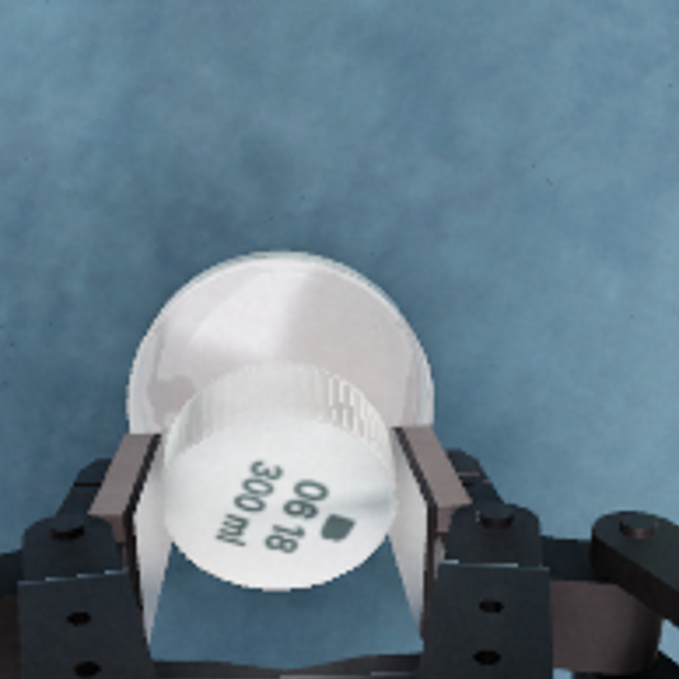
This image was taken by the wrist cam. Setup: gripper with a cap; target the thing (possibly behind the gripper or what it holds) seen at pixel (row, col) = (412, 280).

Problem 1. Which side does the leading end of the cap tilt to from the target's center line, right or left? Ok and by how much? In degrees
left, 2°

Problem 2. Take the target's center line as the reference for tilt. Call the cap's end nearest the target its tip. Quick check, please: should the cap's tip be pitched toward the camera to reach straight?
No

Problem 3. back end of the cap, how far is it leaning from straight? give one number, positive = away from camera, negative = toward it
+16°

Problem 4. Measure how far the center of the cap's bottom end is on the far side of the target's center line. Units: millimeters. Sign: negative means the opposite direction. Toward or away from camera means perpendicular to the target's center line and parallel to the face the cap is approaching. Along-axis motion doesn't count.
+3.4
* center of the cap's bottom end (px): (277, 449)
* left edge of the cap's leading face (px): (171, 450)
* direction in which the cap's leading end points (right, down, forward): [-0.02, -0.49, 0.87]
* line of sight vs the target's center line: 19°
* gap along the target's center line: 11.0 mm
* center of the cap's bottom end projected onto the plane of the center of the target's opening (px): (277, 428)
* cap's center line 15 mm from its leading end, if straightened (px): (277, 482)
